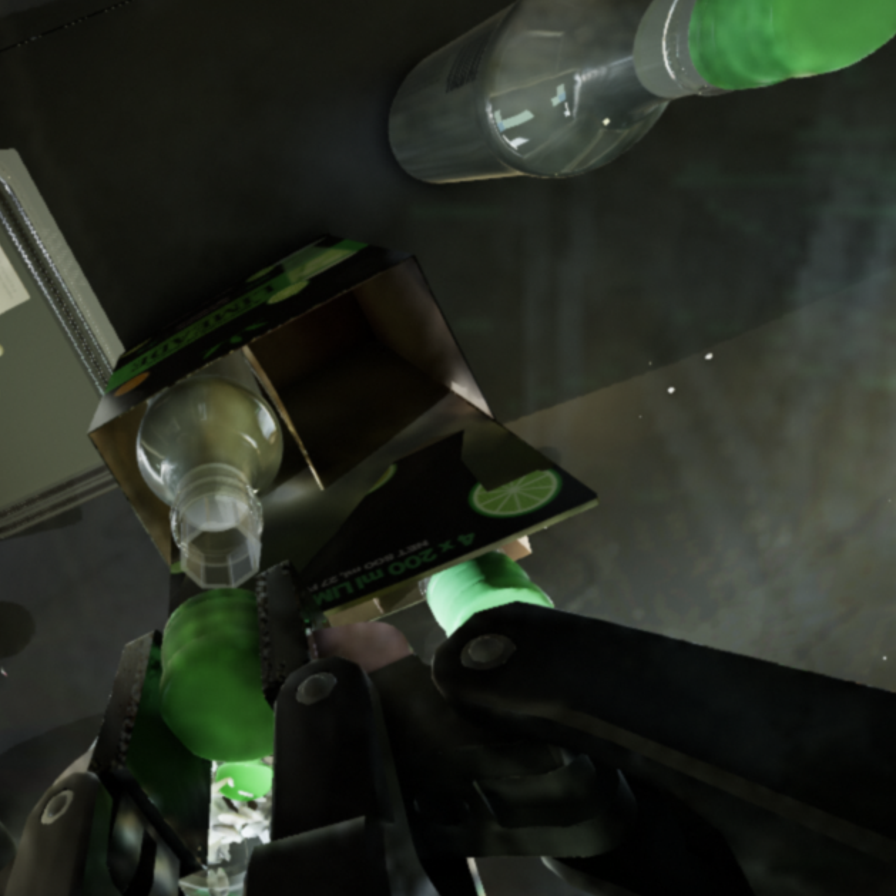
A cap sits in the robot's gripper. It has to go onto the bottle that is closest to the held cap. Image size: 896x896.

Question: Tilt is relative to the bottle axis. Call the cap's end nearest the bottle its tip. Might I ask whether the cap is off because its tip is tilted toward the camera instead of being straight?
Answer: No
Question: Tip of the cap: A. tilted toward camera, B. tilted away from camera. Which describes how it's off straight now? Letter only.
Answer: B
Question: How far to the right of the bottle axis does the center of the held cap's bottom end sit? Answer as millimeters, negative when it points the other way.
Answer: 0
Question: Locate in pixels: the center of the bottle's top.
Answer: [220, 556]
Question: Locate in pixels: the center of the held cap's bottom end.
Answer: [227, 641]
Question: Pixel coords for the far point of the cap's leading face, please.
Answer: [232, 692]
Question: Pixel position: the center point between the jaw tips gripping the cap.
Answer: [234, 640]
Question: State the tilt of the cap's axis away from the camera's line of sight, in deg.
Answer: 38.9
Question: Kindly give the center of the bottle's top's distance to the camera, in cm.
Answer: 14.1 cm
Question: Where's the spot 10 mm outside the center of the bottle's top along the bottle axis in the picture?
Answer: [223, 581]
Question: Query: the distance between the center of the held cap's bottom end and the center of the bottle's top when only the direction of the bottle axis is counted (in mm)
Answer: 30
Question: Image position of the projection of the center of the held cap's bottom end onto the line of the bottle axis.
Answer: [229, 642]
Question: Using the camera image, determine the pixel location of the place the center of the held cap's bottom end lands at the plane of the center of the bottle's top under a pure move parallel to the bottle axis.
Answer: [218, 556]
